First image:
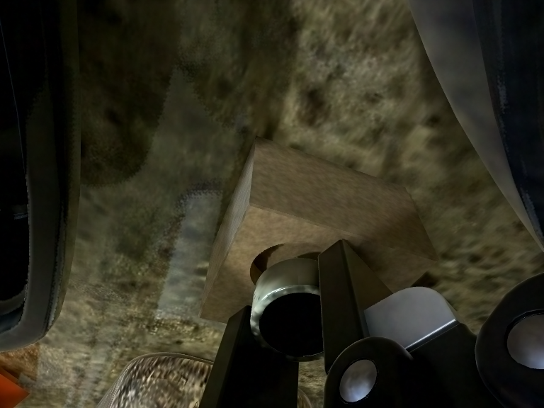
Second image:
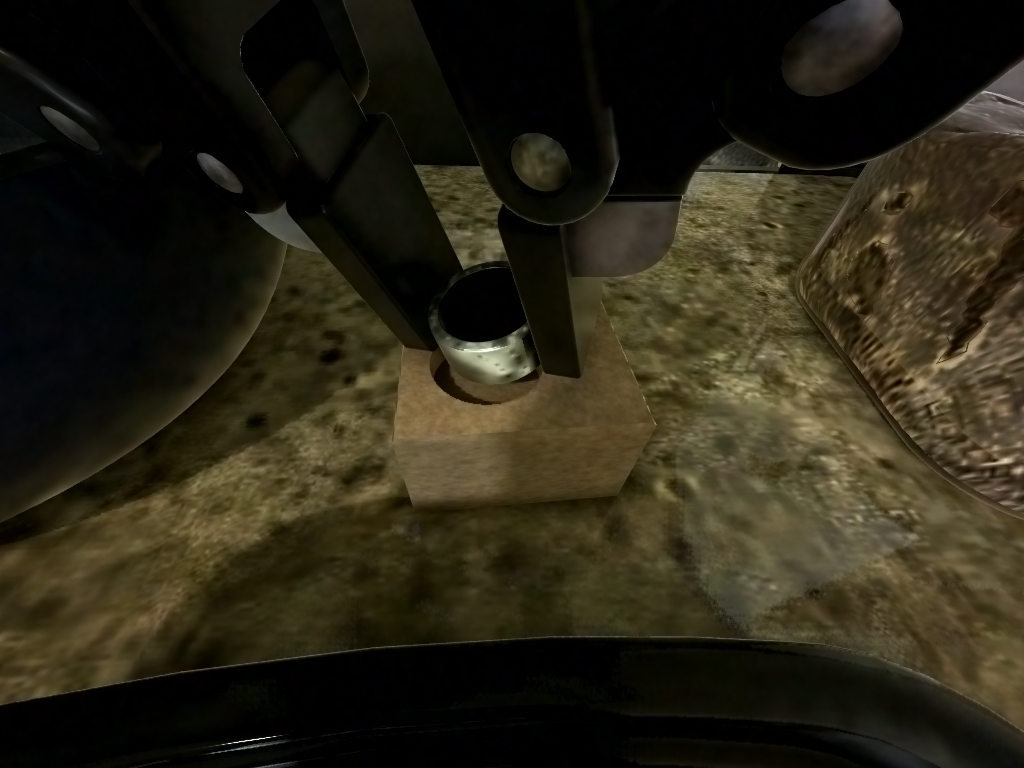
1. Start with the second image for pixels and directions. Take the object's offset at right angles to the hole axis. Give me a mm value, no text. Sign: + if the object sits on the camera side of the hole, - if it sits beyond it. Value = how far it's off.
-2.2
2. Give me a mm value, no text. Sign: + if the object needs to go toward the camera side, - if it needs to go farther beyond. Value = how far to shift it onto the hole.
2.2
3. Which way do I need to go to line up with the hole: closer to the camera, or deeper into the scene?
Closer to the camera.
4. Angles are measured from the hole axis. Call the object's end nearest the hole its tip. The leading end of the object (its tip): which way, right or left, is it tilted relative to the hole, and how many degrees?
Right, 13.7°
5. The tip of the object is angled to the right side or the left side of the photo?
It is angled to the right side.
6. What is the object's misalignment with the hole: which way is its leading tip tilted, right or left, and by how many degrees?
Right, 13.7 degrees
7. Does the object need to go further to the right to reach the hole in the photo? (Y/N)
N
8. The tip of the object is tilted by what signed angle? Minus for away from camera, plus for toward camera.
-8.0°
